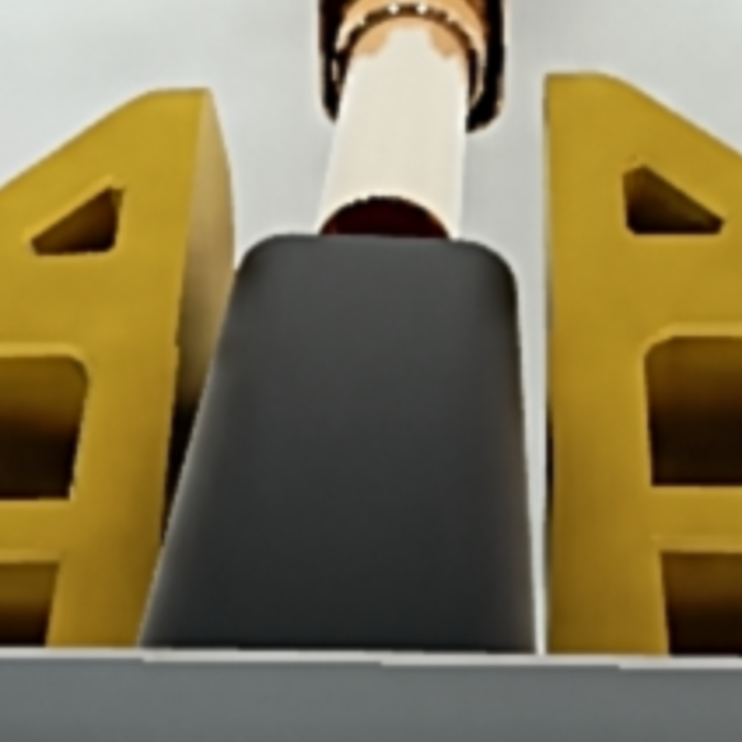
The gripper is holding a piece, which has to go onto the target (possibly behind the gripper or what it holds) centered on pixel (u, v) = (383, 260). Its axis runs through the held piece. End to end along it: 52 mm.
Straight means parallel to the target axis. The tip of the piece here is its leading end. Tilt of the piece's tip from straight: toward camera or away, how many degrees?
Away, 4°
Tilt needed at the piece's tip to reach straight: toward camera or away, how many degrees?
Toward, 4°
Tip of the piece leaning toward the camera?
No
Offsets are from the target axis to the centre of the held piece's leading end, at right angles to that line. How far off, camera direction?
4.5 mm too close to the camera.
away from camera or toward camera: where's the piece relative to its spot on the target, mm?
toward camera, 4.5 mm
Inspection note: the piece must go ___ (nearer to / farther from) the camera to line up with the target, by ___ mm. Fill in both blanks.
Farther from, 4.5 mm
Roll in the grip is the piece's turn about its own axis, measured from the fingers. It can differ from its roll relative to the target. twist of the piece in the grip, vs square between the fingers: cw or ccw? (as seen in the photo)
cw
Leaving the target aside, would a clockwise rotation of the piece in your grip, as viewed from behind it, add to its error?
Yes
